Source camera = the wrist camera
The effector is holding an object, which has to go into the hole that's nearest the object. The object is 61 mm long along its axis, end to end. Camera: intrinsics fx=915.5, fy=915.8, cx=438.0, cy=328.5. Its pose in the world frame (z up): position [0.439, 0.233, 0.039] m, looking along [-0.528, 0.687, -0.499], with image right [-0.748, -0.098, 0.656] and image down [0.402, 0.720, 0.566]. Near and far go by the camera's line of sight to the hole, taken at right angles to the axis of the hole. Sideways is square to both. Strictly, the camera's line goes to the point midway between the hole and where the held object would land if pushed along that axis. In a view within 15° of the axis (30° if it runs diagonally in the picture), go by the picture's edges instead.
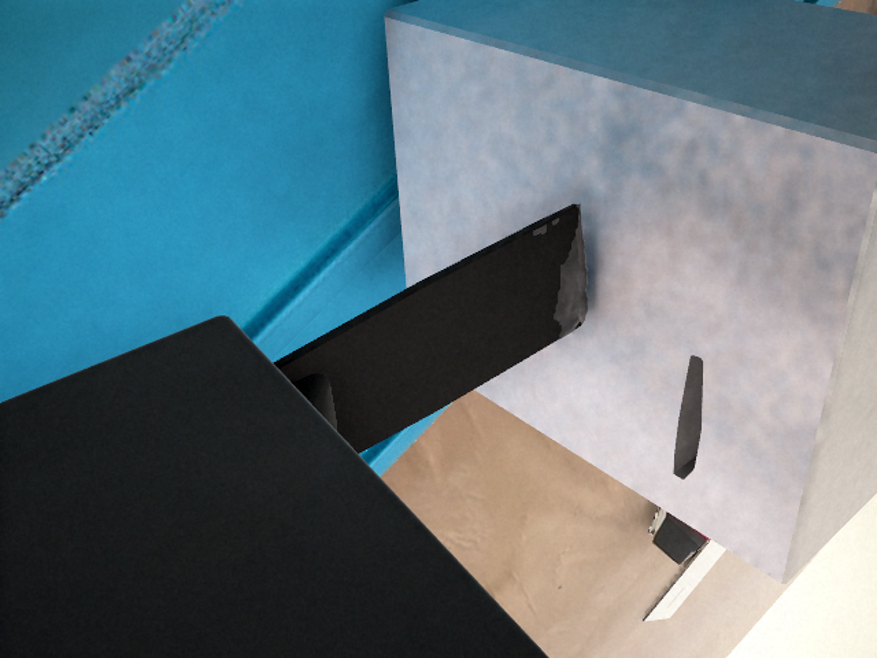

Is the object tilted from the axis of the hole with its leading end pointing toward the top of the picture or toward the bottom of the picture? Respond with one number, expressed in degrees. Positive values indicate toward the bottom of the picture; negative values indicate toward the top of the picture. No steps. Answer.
0
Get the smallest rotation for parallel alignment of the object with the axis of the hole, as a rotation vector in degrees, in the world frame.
[0, -1, -1]
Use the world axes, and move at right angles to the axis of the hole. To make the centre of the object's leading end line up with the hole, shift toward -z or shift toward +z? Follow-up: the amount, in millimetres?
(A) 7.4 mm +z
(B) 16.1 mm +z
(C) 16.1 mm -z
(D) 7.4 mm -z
B
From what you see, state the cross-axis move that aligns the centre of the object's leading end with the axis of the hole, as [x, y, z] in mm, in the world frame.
[0.0, 9.5, 16.1]
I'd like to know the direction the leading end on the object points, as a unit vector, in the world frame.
[-1.00, -0.02, 0.01]
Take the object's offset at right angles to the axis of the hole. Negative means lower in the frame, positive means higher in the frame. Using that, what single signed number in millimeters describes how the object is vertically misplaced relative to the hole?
+18.6 mm
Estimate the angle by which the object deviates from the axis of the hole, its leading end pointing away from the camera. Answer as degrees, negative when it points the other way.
-1
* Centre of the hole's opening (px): (690, 421)
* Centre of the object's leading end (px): (587, 264)
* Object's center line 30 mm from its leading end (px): (347, 397)
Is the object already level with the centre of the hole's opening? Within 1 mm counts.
Yes
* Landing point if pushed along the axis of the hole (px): (591, 262)
